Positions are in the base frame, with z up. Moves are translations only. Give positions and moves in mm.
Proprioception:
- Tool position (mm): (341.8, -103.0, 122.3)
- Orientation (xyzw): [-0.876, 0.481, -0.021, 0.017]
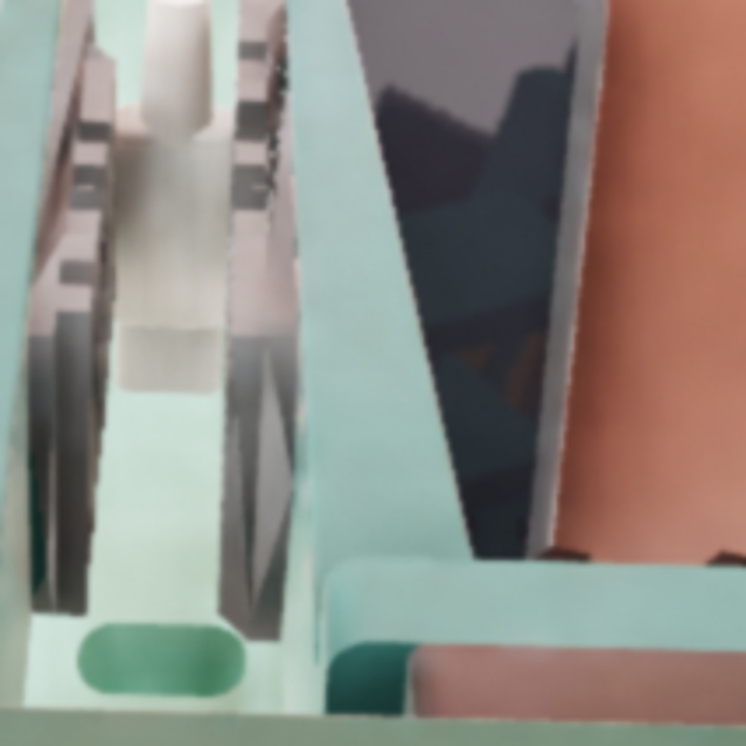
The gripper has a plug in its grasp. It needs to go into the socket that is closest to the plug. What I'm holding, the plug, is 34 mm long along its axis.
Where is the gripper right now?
(341.8, -103.0, 122.3)
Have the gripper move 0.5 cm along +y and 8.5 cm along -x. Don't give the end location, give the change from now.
(-85.0, 5.0, 0.0)
